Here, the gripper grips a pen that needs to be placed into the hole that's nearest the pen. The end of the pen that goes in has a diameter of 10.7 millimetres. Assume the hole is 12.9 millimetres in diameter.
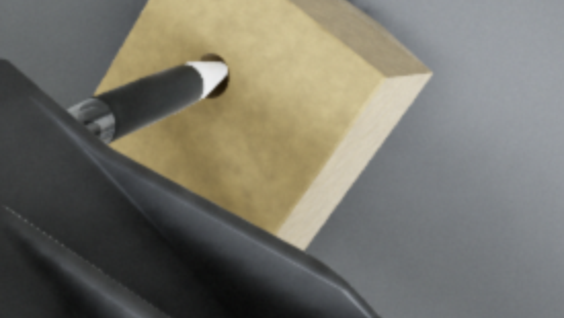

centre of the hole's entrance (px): [210, 75]
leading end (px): [221, 69]
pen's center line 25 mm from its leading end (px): [172, 89]
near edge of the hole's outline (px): [229, 74]
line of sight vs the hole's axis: 34.2°
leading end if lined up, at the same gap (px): [206, 75]
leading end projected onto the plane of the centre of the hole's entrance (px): [226, 69]
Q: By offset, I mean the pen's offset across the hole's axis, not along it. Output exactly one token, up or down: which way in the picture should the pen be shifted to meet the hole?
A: down
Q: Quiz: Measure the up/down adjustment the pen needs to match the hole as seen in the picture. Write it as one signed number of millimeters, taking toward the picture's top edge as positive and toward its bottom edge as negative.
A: -1.6 mm
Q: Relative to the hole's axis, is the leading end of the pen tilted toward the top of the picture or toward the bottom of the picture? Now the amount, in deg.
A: 10.4° up
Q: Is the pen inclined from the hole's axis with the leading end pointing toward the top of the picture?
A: yes
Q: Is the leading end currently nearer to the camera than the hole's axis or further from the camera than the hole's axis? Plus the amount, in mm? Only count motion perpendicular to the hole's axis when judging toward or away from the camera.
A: 5.5 mm nearer
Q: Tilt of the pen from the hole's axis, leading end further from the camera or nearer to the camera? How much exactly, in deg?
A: 2.8° further
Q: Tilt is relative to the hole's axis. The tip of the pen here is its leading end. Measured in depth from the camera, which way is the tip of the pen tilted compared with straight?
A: Away from the camera
